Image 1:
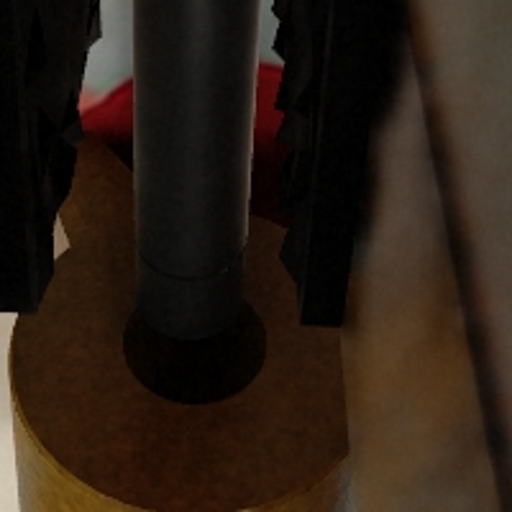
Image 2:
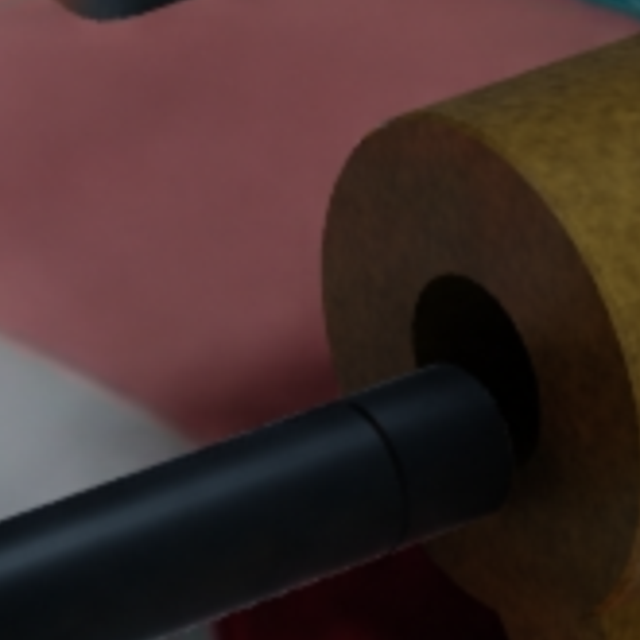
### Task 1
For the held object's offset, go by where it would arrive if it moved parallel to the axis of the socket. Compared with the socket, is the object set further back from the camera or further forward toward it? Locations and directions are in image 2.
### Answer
Further back
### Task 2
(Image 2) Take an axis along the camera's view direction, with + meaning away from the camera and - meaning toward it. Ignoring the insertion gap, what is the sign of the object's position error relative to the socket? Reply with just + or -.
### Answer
+
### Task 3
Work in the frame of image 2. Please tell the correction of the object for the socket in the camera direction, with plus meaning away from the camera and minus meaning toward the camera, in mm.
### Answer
-2.3 mm
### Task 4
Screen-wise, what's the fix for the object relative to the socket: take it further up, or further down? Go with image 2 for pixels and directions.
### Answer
Take it further up on the screen.
